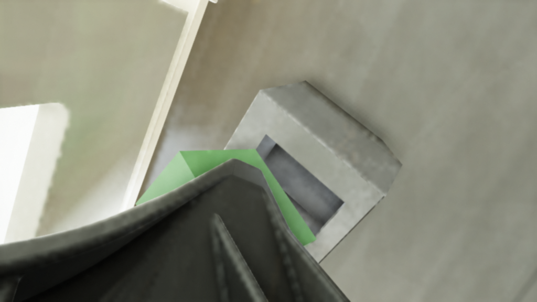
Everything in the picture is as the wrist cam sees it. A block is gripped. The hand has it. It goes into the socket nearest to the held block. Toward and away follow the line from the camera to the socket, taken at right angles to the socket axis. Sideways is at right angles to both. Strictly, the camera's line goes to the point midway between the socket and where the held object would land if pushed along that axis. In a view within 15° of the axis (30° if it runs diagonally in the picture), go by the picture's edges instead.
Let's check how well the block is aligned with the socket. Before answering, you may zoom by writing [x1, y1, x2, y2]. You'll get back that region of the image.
[160, 62, 400, 302]
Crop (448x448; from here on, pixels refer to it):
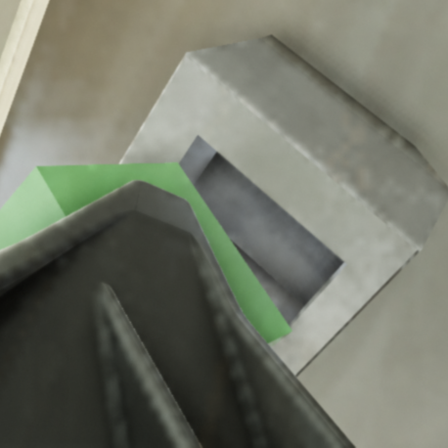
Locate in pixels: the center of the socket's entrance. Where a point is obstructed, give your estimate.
[234, 243]
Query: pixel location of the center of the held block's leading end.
[188, 281]
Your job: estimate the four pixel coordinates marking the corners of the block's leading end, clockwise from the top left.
[177, 162], [292, 330], [199, 401], [102, 240]
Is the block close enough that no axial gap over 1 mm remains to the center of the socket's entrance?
no
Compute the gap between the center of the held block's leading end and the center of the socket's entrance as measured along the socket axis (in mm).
16.1 mm
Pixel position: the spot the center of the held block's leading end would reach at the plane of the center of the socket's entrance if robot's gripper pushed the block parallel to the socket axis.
[224, 252]
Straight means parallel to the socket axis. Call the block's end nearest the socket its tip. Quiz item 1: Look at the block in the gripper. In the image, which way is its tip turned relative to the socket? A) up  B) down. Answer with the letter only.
B
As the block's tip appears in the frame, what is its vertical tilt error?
Tip tilted down
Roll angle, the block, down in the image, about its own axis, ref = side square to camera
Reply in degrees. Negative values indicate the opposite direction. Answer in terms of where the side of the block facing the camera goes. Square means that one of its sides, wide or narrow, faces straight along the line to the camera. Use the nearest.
-21
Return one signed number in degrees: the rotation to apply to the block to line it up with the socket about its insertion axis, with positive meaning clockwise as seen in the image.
-8
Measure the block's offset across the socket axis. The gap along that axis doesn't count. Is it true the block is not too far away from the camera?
No
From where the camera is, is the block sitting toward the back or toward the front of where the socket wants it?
back
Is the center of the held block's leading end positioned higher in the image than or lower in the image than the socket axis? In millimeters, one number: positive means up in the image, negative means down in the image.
-0.2
